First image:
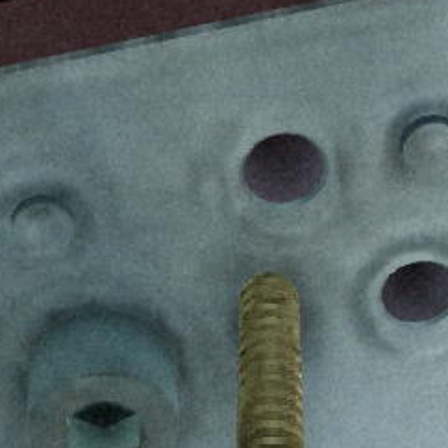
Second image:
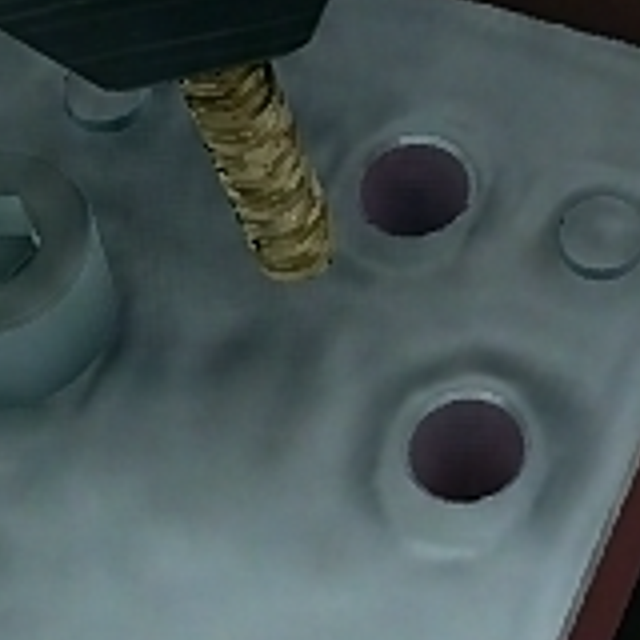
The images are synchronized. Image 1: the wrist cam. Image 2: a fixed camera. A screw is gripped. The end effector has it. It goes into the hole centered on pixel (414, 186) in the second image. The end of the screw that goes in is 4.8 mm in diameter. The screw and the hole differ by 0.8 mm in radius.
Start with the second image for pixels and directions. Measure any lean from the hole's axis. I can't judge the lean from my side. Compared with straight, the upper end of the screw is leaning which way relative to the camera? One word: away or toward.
away
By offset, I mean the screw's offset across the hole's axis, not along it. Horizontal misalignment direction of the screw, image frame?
left
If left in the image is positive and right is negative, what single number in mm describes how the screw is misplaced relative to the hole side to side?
+7.1 mm
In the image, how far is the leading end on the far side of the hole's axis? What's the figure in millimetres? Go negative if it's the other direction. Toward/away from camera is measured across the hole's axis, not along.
-5.6
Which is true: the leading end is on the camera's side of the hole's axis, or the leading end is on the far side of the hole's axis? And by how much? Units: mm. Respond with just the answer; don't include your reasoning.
Camera's side, 5.6 mm
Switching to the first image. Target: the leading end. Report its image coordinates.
(269, 288)
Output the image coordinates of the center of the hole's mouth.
(284, 171)
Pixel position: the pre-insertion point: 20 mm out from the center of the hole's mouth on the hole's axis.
(318, 325)
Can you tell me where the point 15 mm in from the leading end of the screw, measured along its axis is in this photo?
(270, 418)
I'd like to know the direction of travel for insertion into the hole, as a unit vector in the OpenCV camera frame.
[-0.10, -0.55, 0.83]
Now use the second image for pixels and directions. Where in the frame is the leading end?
(301, 257)
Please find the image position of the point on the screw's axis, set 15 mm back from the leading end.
(240, 107)
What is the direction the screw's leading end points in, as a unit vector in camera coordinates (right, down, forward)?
[0.10, 0.61, 0.79]
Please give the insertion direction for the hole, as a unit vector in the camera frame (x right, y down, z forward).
[-0.01, 0.60, 0.80]
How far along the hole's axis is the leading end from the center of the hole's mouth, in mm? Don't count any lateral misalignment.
3.6 mm
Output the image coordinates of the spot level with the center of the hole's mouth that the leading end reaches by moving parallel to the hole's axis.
(308, 289)
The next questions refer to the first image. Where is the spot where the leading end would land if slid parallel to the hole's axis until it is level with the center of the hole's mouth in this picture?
(264, 263)
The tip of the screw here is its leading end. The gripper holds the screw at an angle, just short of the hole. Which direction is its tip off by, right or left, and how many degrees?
Right, 6 degrees
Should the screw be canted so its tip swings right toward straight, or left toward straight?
Left
